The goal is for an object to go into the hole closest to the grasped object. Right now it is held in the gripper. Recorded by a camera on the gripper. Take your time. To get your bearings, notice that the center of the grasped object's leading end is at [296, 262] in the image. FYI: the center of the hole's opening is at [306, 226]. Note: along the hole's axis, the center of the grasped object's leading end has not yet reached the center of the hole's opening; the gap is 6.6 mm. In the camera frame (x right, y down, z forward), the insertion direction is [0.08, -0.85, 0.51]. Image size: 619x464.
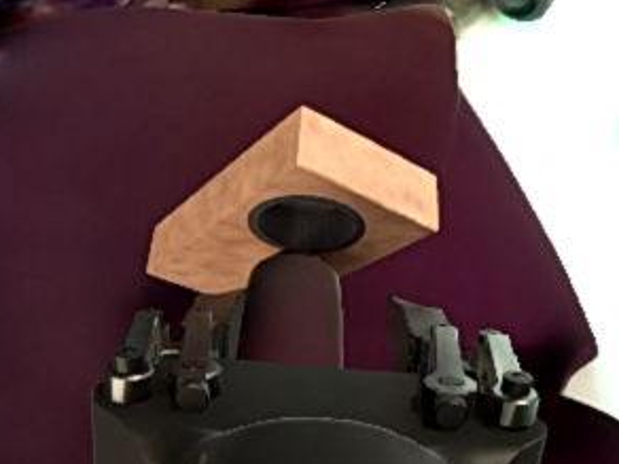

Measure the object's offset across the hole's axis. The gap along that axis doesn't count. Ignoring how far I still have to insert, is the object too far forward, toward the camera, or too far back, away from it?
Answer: It's too far back.
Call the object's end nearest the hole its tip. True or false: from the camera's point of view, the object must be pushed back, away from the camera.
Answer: False
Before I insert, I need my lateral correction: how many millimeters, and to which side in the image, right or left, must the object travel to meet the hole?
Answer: 2 mm, right
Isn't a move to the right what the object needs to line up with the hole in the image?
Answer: Yes
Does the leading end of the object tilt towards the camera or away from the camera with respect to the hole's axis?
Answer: away
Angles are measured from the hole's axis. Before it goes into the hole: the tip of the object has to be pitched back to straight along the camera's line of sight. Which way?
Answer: Toward the lens
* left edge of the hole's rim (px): [256, 222]
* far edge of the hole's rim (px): [304, 248]
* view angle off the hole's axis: 61.0 deg
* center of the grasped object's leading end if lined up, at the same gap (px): [304, 243]
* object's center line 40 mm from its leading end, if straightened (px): [286, 368]
